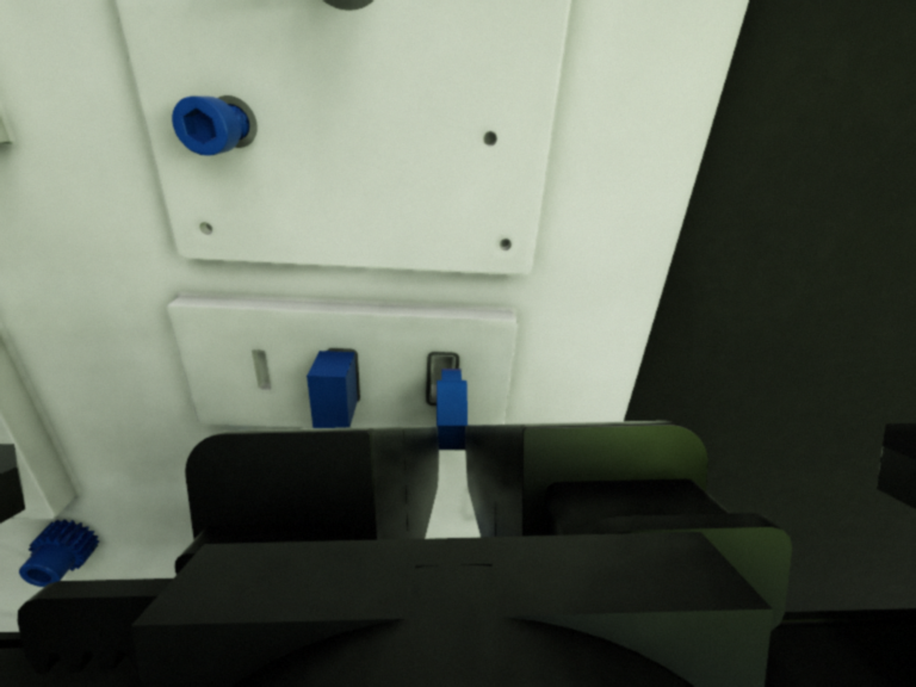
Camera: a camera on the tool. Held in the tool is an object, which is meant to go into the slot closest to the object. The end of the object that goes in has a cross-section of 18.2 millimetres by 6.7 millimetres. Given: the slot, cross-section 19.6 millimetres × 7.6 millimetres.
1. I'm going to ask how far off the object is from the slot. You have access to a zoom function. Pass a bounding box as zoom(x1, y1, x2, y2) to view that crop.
zoom(380, 320, 510, 450)
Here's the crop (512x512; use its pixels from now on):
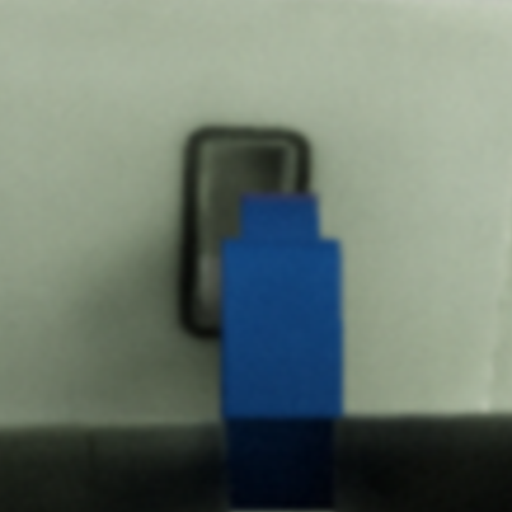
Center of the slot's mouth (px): (243, 237)
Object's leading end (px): (277, 279)
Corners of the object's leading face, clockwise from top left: (240, 192), (317, 193), (311, 361), (238, 361)
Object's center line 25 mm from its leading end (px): (281, 459)
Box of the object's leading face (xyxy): [238, 192, 317, 361]
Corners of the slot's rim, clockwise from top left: (205, 144), (290, 147), (279, 325), (198, 322)
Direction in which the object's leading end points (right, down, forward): [-0.03, -0.47, 0.88]
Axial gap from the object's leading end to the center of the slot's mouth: 4.4 mm
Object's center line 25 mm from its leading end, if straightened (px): (279, 463)
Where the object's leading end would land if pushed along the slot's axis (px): (276, 252)
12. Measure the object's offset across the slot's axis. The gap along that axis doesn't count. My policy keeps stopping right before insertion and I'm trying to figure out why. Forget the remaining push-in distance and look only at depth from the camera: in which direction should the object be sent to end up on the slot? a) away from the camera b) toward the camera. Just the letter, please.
b
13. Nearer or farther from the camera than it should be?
farther
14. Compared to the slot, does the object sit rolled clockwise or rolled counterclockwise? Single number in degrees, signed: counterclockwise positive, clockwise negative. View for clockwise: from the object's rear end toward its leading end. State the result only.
2
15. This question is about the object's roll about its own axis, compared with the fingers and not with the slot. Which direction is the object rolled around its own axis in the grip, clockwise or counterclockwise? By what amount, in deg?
Clockwise, 3°
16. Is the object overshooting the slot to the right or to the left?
right
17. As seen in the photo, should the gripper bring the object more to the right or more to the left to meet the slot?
It should bring it more to the left.
